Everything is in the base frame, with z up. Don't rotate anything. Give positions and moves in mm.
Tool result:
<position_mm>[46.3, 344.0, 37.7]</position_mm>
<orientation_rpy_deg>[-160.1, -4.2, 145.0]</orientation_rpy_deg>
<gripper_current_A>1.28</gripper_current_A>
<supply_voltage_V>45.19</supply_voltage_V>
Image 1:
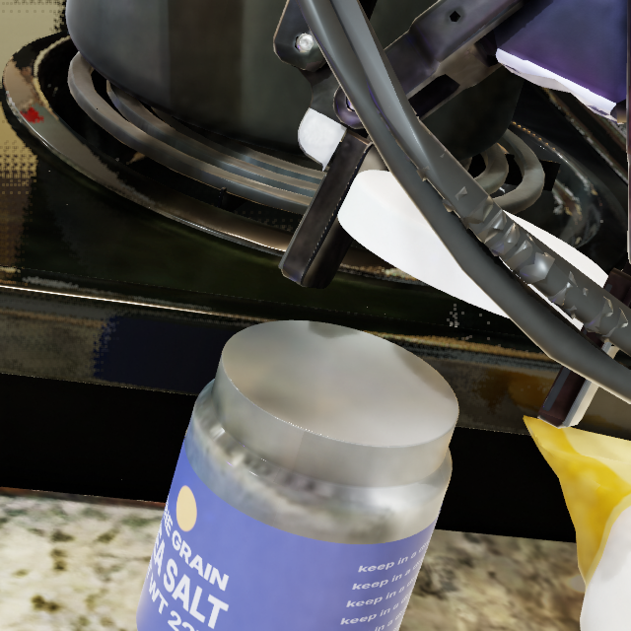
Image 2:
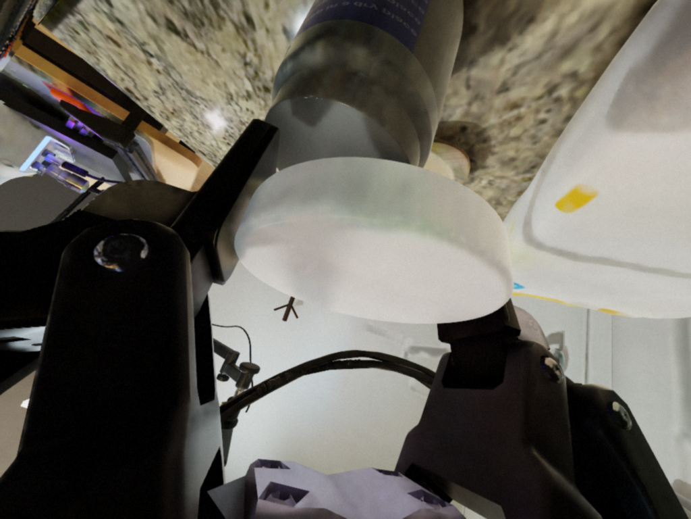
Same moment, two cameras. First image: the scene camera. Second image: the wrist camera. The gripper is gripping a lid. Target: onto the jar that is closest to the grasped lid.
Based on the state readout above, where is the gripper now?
[46.3, 344.0, 37.7]

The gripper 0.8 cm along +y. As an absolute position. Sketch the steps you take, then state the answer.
Now at [46.3, 344.0, 37.7]
Move by [0.0, 8.0, 0.0]
x: 46.3 + 0.0 = 46.3
y: 344.0 + 8.0 = 352.0
z: 37.7 + 0.0 = 37.7
Answer: [46.3, 352.0, 37.7]

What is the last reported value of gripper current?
1.28 A

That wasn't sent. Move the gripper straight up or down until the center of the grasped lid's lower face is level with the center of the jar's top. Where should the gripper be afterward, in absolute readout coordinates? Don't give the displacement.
[46.3, 344.0, 6.8]
